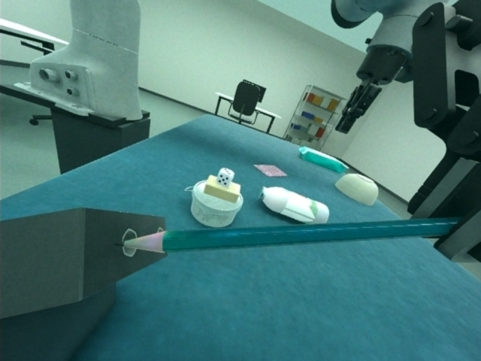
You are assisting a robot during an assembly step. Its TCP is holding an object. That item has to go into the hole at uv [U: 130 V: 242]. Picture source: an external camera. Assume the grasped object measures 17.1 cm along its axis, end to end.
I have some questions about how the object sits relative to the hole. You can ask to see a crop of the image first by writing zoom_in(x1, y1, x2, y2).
zoom_in(40, 170, 200, 330)
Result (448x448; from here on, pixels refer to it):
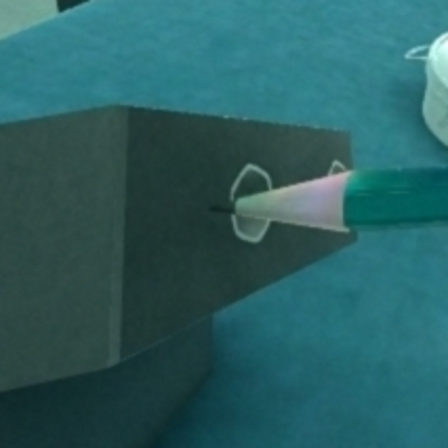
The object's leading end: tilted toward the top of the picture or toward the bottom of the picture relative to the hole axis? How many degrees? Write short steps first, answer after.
Leading end at (211, 208)
20 mm back along its center line: (390, 198)
If it were straight, that would be at (386, 174)
The difference has a component of 24.9 px toward the bottom of the picture
At about 8.57 px/mm, that's 24.9 / 8.57 = 2.9 mm
Its back end leans asin(2.9 / 20) = 8° that way, so its leading end points toward the top of the picture
Answer: 8° up
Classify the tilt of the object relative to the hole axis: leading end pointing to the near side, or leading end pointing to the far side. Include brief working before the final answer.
If it were straight, the object would be seen about 58° from end-on
It's seen about 62° from end-on
Its back end leans 62 - 58 = 4° to the far side, so its leading end points to the near side
Answer: Near side
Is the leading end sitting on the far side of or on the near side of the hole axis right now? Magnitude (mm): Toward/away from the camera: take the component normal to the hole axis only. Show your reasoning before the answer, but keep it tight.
Leading end at (211, 208), hole at (253, 202)
Gap along the axis ≈ 1.2 mm
Pushed straight in, it lands at (200, 210)
Its miss has a component of 53.5 px to the near side
Scale that way ≈ 4.99 px/mm
Offset = 53.5 / 4.99 = 10.7 mm
Answer: 10.7 mm to the near side
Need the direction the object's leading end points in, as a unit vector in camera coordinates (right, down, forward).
[-0.99, 0.01, -0.13]
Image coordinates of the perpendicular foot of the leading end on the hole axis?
(262, 201)
